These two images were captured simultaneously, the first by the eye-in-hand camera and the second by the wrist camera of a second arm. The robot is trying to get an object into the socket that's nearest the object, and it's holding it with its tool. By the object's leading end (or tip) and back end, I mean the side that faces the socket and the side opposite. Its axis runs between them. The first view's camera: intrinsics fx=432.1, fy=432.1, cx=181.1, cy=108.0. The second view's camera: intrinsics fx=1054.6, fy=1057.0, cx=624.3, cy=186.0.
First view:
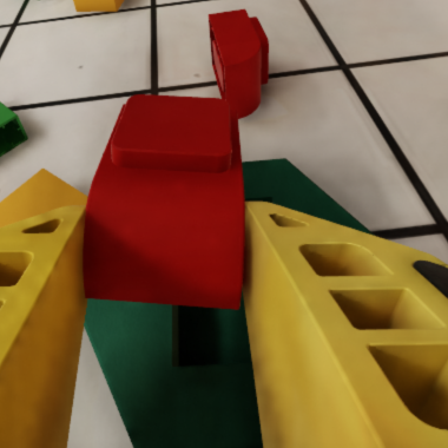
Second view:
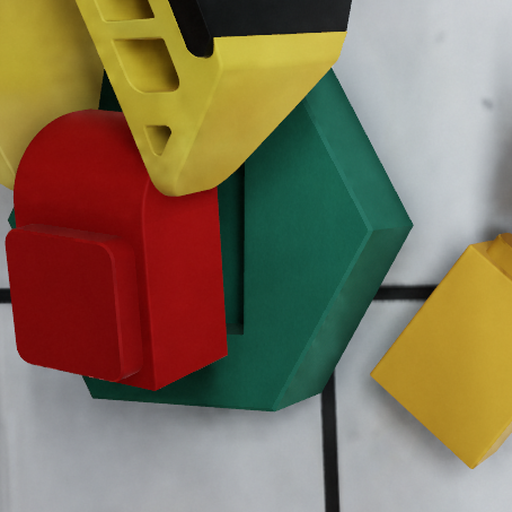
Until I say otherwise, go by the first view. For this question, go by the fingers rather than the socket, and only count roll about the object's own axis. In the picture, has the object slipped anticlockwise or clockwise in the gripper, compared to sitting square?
clockwise
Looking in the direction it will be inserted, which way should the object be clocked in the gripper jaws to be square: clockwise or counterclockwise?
Counterclockwise
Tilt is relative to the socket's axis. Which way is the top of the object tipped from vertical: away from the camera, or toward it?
away
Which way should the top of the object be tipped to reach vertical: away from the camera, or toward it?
toward
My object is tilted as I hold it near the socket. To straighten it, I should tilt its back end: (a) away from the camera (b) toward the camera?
b
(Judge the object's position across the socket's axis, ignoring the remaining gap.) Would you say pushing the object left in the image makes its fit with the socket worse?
Yes
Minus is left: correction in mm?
13.5 mm
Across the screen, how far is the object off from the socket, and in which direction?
13.5 mm to the left
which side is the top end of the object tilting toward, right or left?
right
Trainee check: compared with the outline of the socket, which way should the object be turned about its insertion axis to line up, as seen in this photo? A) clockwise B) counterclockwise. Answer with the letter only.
B
